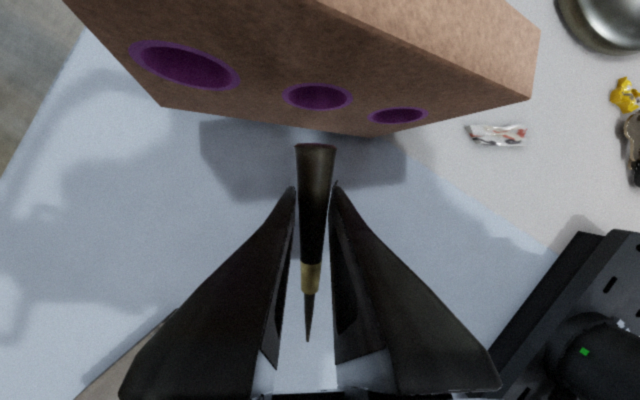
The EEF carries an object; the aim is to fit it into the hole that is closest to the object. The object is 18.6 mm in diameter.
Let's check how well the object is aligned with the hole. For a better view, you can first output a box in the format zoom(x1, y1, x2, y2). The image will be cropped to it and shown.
zoom(130, 40, 470, 380)
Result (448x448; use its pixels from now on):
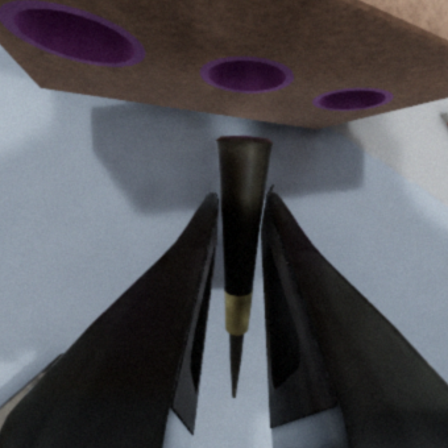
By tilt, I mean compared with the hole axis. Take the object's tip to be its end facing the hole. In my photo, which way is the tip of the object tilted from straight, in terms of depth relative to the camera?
Toward the camera
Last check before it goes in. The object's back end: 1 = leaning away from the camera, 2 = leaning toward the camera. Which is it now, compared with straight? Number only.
1
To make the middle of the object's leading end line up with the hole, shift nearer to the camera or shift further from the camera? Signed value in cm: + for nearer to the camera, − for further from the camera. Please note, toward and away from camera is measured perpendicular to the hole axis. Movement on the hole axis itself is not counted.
-0.06
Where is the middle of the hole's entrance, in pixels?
(246, 77)
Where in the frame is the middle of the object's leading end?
(245, 135)
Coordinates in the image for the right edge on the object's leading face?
(272, 136)
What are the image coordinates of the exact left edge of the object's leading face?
(217, 134)
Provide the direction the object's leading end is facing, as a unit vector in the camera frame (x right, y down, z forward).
[0.05, -0.97, -0.25]
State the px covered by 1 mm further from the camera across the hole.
1.2
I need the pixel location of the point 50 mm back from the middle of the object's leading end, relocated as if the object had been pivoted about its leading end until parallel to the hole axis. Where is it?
(240, 286)
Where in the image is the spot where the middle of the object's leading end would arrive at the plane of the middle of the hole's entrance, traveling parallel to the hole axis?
(247, 77)
